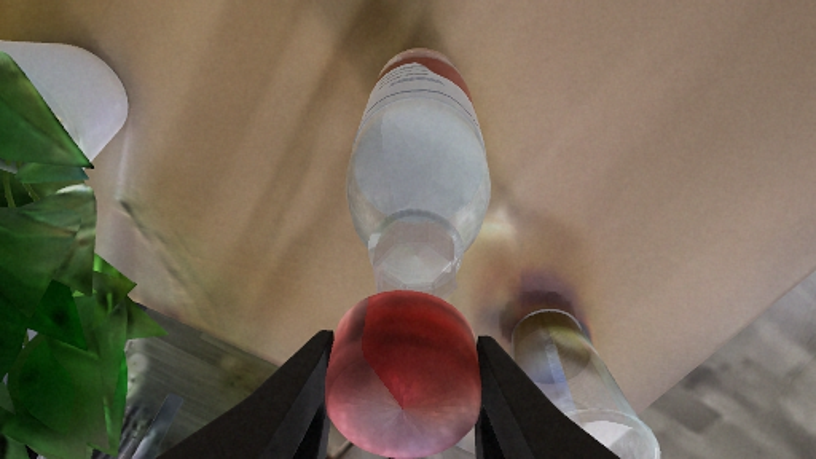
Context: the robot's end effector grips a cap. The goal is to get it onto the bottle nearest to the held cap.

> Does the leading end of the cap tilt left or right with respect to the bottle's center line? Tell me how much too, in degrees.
1 degree left

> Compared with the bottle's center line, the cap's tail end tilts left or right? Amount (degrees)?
1 degree right

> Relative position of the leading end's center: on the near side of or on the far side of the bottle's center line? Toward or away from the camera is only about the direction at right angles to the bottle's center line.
near side

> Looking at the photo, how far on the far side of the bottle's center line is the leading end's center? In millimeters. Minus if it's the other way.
-10.9
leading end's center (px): (405, 349)
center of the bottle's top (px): (414, 277)
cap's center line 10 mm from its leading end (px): (404, 382)
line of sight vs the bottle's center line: 35 degrees
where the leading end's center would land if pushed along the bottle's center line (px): (409, 247)
